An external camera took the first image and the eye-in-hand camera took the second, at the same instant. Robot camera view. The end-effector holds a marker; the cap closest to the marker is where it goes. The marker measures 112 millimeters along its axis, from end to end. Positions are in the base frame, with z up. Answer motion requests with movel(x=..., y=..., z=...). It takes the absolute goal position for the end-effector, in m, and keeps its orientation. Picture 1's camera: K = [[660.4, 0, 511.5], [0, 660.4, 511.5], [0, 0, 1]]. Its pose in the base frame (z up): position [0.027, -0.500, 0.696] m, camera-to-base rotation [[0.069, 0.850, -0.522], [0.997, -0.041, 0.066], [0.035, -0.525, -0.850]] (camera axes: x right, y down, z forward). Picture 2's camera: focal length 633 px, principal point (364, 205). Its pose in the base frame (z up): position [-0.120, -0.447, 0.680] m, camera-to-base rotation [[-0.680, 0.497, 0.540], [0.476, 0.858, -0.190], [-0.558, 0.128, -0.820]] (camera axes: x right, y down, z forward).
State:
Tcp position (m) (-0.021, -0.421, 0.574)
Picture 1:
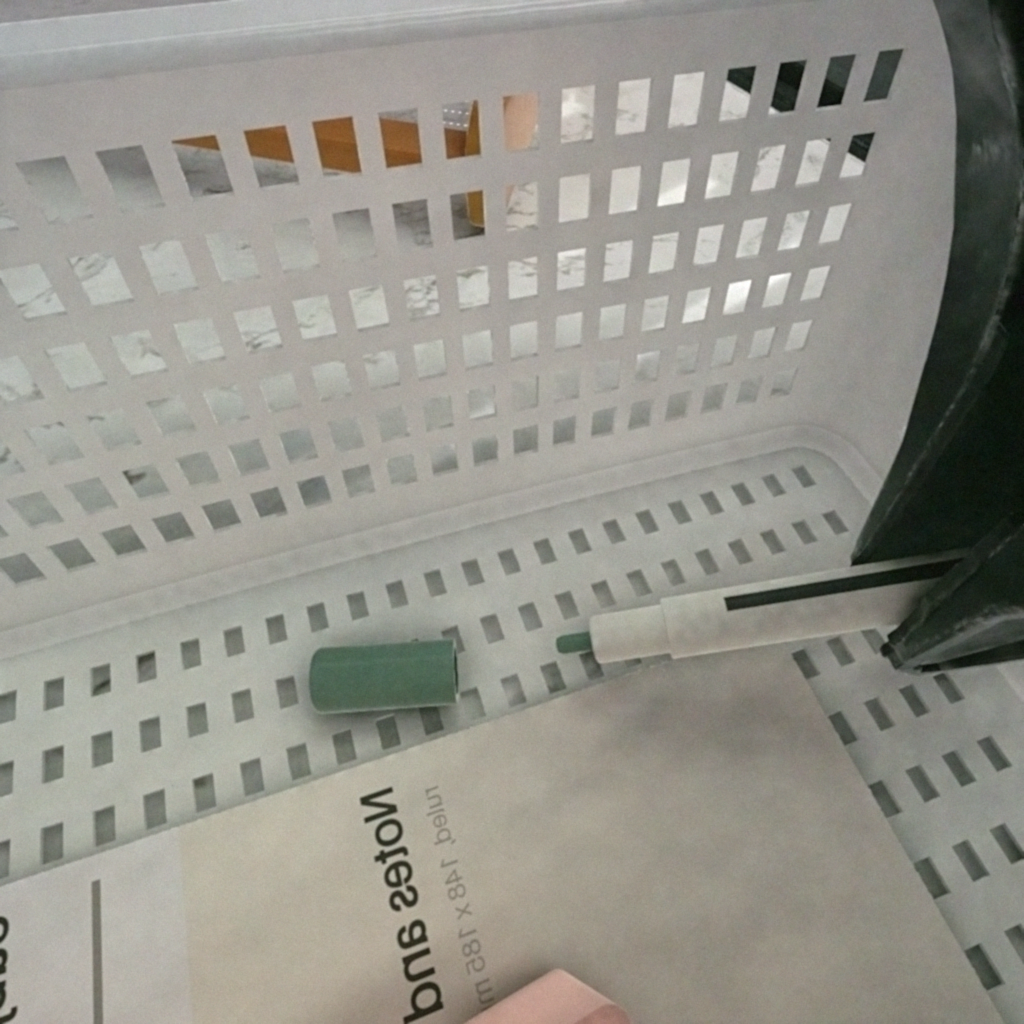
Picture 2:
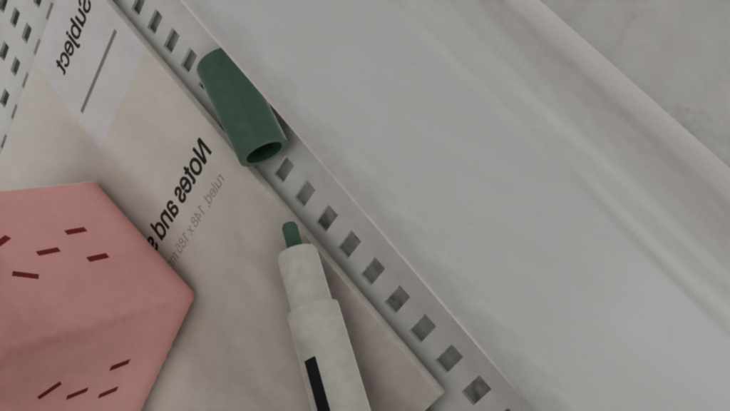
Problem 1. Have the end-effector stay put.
movel(x=-0.021, y=-0.421, z=0.574)
